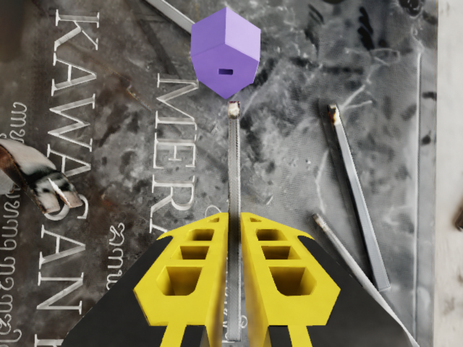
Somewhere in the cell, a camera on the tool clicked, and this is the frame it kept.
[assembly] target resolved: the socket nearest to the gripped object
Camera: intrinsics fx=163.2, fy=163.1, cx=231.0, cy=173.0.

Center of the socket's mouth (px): (225, 71)
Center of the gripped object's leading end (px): (234, 101)
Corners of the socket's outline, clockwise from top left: (217, 68), (233, 69), (232, 75), (217, 74)
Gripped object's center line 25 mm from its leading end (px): (234, 143)
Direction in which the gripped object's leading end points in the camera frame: [0.00, -1.00, 0.04]
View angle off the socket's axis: 57°
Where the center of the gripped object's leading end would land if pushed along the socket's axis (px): (235, 75)
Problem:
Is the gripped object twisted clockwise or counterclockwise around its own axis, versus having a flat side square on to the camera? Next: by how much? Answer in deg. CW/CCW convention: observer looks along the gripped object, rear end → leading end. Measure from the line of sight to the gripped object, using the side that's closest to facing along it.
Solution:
Unclear from this view: somewhere between 22° clockwise and 8° counterclockwise. A closer look or another angle would help.
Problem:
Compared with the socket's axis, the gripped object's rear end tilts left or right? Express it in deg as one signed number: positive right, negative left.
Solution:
2
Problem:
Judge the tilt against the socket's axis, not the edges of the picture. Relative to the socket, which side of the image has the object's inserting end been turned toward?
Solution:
Left
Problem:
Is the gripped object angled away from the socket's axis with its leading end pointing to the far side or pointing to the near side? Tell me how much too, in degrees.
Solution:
1° to the far side
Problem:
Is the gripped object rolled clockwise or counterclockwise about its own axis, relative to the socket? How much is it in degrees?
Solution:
Hard to tell from this view: probably between 5° clockwise and 25° counterclockwise. I'd look again from closer, or from another side.
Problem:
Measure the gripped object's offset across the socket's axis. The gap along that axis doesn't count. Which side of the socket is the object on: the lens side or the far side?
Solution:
the far side
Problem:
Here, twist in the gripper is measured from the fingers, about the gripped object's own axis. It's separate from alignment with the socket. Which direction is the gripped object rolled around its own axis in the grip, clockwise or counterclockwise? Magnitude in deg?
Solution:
Can't tell exactly from this view: probably between 13° clockwise and 17° counterclockwise. I'd look again from closer, or from another side.
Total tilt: 2°
